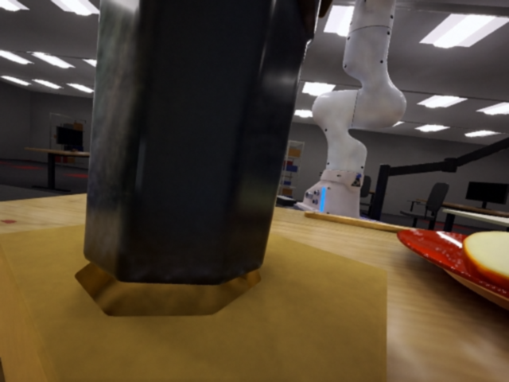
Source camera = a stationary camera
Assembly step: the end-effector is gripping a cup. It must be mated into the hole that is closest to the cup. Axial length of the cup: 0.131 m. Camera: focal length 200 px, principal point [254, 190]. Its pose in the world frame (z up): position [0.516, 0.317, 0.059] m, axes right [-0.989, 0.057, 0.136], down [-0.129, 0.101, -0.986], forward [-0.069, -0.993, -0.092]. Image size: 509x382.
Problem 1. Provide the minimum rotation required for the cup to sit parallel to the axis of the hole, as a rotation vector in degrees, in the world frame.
[-8, 0, 0]

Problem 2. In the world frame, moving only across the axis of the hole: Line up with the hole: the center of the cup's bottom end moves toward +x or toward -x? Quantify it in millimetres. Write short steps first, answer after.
Move to the right ≈ -0.7 mm, along [-0.97, -0.24, 0.00]
Move further from the camera ≈ 4.0 mm, along [0.24, -0.97, 0.00]
x: -0.7 × -0.97 + 4.0 × 0.24 = 1.6 mm
=> +x, 1.6 mm

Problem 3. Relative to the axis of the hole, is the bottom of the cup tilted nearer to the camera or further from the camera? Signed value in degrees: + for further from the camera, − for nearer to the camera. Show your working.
If it were straight, the cup would be seen about 66° from end-on
It's seen about 74° from end-on
Its upper end leans 74 - 66 = 8° further from the camera, so its bottom points nearer to the camera
=> -8

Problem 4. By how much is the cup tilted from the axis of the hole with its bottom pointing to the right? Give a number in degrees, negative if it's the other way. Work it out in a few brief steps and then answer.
Bottom at [184, 254]
50 mm back along its center line: [204, 114]
If it were straight, that would be at [200, 106]
The difference has a component of 5.2 px to the right
At about 3.07 px/mm, that's 5.2 / 3.07 = 1.7 mm
Its upper end leans asin(1.7 / 50) = 2° that way, so its bottom points to the left
=> -2

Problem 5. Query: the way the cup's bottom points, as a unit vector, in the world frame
[0.00, 0.14, -0.99]

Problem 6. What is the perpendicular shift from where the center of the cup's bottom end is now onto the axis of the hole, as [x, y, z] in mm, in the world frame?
[1.6, -3.7, 0.0]

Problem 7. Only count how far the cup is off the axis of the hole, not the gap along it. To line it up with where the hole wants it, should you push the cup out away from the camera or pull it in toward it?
Push out

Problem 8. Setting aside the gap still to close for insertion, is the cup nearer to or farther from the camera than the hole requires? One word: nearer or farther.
nearer

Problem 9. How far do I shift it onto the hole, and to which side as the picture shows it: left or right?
0.7 mm to the left

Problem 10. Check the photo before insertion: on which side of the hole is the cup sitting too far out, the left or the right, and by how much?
The right, 0.7 mm
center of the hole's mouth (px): [182, 261]
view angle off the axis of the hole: 64°
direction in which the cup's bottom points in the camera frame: [-0.13, 0.99, -0.05]
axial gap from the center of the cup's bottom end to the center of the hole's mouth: 4.3 mm
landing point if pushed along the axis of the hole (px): [183, 266]
